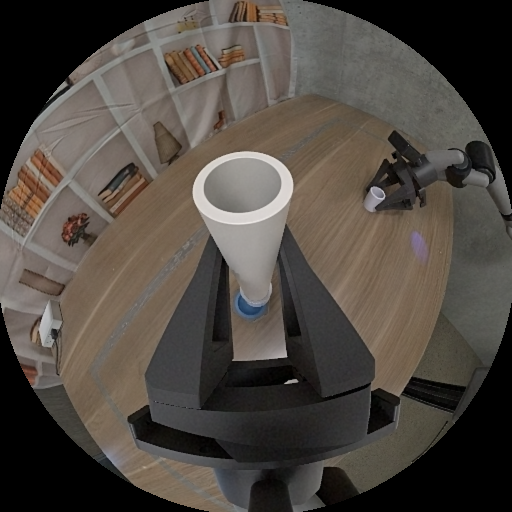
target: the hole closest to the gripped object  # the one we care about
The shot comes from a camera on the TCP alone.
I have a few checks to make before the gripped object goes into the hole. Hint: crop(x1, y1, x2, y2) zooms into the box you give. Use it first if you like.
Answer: crop(200, 240, 300, 340)
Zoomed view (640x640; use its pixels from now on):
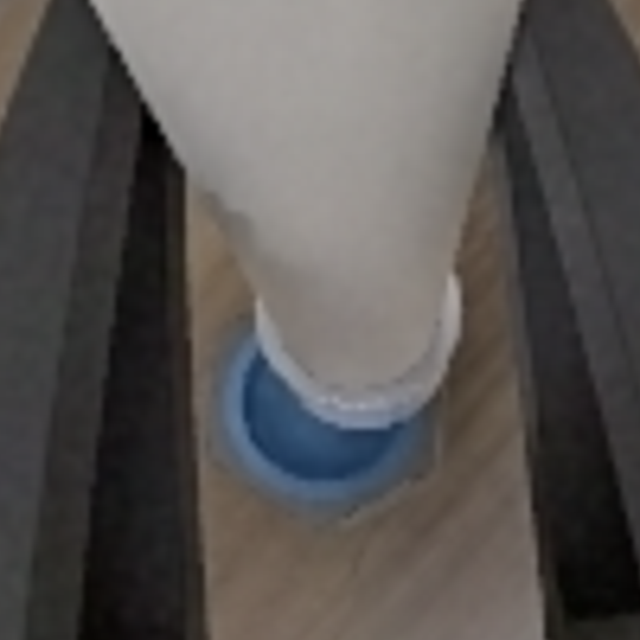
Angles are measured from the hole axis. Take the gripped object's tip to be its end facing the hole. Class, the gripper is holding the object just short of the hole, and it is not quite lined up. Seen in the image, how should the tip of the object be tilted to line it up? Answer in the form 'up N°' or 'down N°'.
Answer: down 2°
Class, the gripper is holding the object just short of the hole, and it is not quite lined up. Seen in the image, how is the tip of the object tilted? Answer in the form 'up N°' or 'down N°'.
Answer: up 2°
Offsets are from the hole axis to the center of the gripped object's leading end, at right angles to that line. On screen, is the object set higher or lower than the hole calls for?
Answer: higher
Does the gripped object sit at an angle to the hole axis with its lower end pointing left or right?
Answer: left
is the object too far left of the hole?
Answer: no
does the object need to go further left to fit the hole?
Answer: yes
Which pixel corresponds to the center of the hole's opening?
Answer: [323, 399]
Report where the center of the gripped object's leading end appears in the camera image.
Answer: [363, 345]
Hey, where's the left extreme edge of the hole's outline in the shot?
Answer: [241, 399]
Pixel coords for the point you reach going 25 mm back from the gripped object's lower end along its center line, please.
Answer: [360, 324]
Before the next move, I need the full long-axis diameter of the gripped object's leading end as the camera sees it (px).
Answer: 170
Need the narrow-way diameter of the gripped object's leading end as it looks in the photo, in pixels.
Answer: 165
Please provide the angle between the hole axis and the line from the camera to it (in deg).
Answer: 11
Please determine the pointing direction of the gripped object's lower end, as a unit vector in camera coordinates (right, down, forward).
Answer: [0.02, 0.35, 0.94]
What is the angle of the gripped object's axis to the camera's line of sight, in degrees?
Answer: 8
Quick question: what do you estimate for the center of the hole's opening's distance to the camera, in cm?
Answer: 23.7 cm
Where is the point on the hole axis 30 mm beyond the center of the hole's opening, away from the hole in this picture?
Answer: [301, 376]
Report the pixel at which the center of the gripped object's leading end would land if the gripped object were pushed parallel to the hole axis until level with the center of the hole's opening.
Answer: [368, 355]
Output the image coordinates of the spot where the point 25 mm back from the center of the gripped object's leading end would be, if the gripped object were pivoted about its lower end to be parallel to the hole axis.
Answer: [349, 319]
